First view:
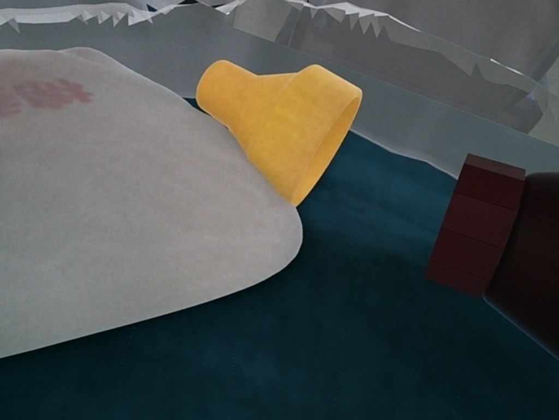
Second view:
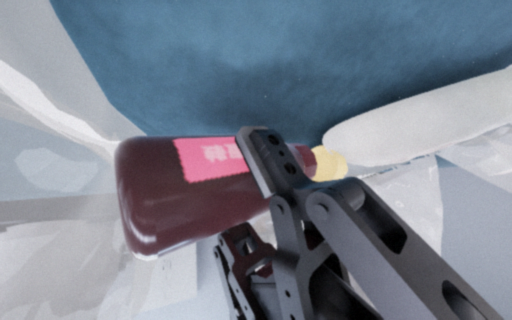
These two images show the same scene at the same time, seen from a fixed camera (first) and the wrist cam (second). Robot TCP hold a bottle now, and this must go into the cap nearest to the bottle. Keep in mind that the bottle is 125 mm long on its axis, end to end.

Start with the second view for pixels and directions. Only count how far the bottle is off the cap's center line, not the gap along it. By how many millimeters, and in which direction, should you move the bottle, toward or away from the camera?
8 mm away from the camera
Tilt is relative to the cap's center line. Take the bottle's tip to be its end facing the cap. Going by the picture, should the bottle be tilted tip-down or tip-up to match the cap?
tip-down
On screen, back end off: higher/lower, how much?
Lower, 13°
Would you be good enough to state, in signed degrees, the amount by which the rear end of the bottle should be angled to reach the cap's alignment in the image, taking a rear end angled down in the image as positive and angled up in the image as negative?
-13°
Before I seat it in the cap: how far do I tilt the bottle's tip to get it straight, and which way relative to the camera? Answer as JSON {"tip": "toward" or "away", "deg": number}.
{"tip": "toward", "deg": 7}
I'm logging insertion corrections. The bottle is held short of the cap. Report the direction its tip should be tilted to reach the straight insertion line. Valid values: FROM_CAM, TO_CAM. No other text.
TO_CAM
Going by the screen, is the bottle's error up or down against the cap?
The error is down on the screen.
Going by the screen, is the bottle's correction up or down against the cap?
The correction is up on the screen.
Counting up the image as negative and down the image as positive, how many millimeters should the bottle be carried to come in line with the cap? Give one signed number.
-2 mm
